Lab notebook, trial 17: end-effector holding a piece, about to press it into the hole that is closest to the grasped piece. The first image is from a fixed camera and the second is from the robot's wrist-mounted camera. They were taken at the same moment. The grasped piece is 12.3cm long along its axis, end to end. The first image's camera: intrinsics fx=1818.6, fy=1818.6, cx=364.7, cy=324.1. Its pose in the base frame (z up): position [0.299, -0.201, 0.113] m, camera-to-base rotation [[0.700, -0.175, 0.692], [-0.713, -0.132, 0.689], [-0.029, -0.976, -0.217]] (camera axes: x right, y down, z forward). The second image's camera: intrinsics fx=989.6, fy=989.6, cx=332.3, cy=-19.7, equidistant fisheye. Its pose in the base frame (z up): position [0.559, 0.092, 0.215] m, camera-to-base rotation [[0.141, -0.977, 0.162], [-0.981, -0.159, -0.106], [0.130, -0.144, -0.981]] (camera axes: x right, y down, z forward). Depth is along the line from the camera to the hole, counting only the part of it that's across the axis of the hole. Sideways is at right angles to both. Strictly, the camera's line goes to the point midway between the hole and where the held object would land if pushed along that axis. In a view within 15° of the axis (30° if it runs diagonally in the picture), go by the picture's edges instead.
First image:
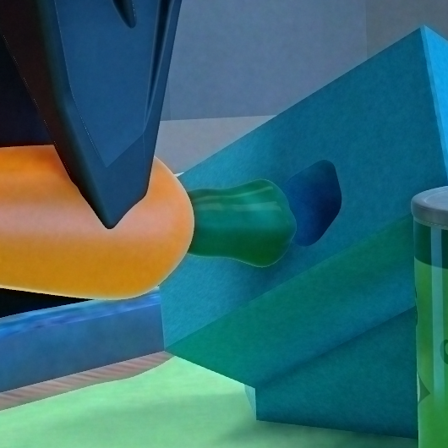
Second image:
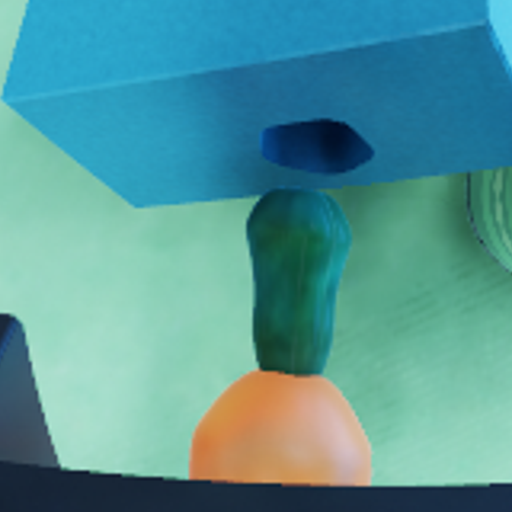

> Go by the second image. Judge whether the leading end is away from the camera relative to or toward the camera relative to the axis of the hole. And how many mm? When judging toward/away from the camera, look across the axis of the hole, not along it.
Away, 6.4 mm
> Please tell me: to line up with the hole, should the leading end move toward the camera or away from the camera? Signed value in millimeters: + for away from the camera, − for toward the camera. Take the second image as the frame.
-6.4
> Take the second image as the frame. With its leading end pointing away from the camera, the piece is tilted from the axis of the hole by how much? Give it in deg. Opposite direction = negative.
-18
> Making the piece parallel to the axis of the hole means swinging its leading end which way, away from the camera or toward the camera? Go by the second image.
Away
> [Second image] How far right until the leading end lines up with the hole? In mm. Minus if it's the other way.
2.0
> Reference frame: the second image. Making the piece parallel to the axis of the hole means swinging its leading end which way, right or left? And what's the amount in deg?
Right, 1 degree
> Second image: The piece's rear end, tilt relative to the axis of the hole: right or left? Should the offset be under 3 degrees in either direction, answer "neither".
neither
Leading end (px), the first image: (280,224)
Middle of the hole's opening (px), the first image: (308,203)
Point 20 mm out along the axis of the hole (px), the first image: (243,168)
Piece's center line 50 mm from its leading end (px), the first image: (95,217)
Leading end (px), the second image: (300,189)
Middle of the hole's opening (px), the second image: (316,147)
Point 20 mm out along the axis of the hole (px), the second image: (306,263)
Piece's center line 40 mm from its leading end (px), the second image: (283,432)
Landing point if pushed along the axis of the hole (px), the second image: (302,164)
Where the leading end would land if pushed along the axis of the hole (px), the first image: (295,232)
